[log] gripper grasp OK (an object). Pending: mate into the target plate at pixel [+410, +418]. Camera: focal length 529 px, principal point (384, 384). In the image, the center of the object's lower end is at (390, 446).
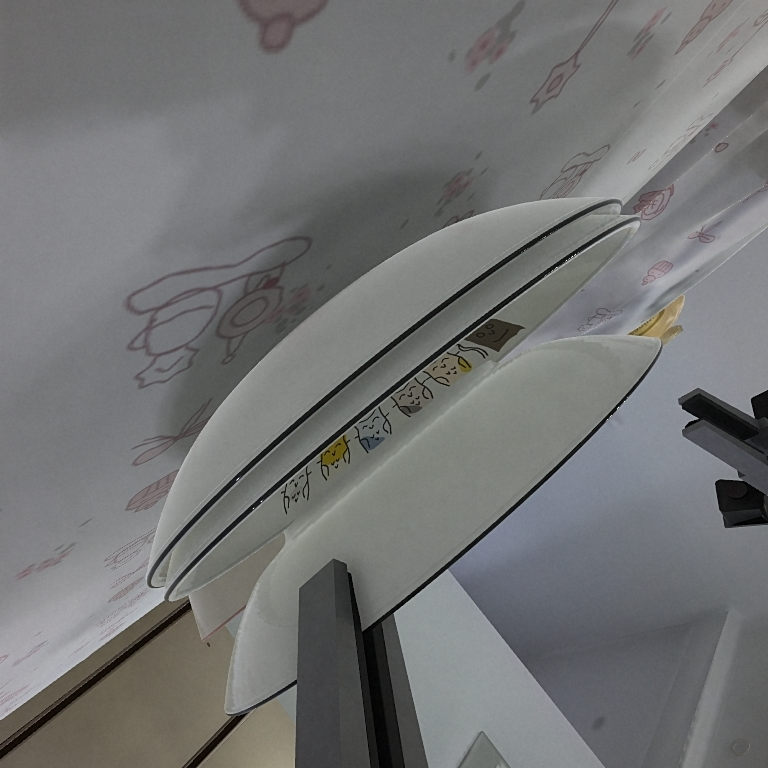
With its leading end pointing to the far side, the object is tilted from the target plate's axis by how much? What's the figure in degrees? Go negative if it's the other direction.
1

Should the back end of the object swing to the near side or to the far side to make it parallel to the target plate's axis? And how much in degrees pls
far side, 1 degree

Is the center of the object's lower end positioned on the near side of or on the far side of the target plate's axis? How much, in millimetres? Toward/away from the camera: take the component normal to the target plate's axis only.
Unclear from this view: probably between 8.0 mm to the far side and 31.0 mm to the far side. I'd look again from closer, or from another side.

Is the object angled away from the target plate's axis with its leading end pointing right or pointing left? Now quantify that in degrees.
left, 1 degree

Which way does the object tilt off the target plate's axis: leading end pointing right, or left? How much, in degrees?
left, 1 degree

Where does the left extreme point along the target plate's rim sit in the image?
(207, 582)

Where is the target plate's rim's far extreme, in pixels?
(412, 430)

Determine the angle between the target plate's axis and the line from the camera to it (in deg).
86 degrees

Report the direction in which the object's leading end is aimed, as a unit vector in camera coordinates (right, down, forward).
[-0.64, -0.76, 0.15]

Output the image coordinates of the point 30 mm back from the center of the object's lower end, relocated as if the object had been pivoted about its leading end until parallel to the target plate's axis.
(437, 505)

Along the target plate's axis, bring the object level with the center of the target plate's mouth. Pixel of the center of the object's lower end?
(386, 441)
